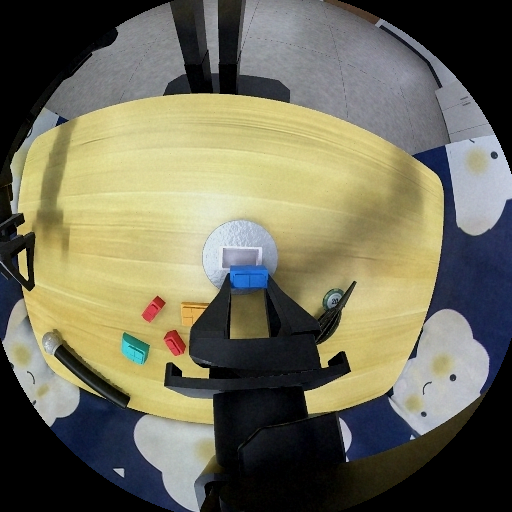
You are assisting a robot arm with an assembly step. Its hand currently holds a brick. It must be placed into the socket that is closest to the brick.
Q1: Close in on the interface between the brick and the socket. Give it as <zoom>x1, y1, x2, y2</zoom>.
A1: <zoom>200, 230, 300, 330</zoom>
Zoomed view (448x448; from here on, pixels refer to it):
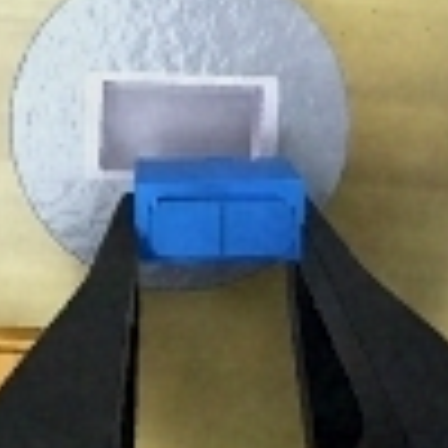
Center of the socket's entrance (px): x=181, y=128
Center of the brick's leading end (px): x=212, y=195
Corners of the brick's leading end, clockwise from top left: x=135, y=158, x=289, y=158, x=287, y=230, x=136, y=232
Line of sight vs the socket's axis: 10°
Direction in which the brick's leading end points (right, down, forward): [-0.12, -0.17, 0.98]
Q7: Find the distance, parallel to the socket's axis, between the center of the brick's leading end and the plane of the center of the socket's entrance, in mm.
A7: Hard to tell from nearly end-on: probably 5 to 24 mm. A look from the side would settle it.
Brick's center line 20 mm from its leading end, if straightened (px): x=221, y=221
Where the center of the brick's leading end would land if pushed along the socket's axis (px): x=205, y=173
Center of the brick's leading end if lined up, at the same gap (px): x=185, y=145
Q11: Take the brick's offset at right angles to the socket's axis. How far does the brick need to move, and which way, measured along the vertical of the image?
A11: 10 mm toward the top
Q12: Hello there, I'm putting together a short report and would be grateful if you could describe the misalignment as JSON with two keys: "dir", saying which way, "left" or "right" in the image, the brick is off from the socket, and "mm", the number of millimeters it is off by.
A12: {"dir": "right", "mm": 5}
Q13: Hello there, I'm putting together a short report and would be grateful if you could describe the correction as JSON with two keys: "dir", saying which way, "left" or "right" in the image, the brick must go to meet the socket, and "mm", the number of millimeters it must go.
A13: {"dir": "left", "mm": 5}
